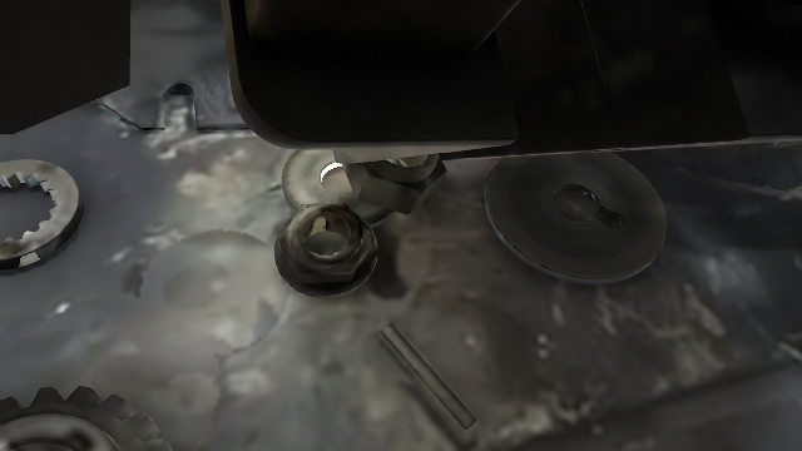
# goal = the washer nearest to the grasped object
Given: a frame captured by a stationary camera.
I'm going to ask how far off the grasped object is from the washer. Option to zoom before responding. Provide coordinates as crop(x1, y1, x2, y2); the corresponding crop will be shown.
crop(170, 0, 550, 380)
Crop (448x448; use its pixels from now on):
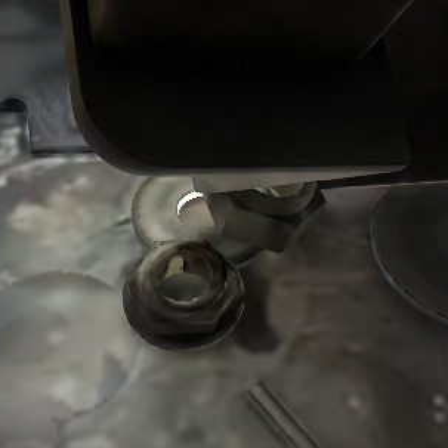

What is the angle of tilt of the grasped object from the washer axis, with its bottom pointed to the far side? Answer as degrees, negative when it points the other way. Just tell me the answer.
0

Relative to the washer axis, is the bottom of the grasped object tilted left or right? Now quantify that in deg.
12 degrees left

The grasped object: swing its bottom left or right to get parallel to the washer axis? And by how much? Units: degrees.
12 degrees right

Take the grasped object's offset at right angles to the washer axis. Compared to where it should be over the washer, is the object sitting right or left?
right

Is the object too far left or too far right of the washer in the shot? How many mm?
Right, 10 mm

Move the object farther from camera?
Yes

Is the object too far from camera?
No

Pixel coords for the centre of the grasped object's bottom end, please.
[257, 205]

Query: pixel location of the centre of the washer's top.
[205, 209]

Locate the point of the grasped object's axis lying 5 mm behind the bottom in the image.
[265, 188]

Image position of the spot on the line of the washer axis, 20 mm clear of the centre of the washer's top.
[207, 134]

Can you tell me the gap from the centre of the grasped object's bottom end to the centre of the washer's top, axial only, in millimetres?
5

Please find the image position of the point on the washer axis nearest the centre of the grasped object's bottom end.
[206, 191]

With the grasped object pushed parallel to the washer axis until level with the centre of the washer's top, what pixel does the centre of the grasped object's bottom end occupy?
[255, 224]

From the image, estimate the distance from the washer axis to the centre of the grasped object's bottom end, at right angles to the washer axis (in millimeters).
10
